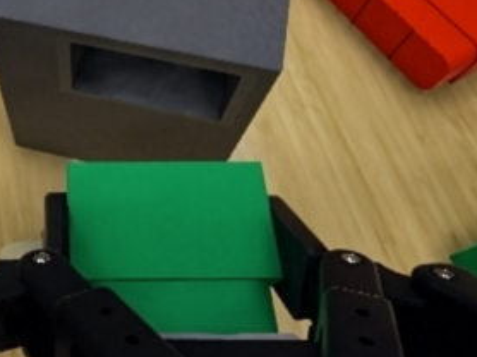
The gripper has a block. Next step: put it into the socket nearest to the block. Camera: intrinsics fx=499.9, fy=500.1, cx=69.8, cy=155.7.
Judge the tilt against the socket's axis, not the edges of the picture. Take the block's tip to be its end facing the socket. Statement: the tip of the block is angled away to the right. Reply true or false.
false
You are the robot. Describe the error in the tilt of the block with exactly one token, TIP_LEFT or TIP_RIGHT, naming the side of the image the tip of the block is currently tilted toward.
TIP_LEFT
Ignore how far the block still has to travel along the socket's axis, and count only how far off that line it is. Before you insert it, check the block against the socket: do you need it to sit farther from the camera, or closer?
Farther
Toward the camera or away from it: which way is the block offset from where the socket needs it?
Toward
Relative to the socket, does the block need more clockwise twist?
No.
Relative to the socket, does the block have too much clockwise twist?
Yes.
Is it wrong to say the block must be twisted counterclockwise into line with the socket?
No
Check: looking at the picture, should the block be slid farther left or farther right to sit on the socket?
Farther left
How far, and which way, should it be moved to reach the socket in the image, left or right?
10.7 mm left
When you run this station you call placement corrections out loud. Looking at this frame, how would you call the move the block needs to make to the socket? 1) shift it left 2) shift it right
1
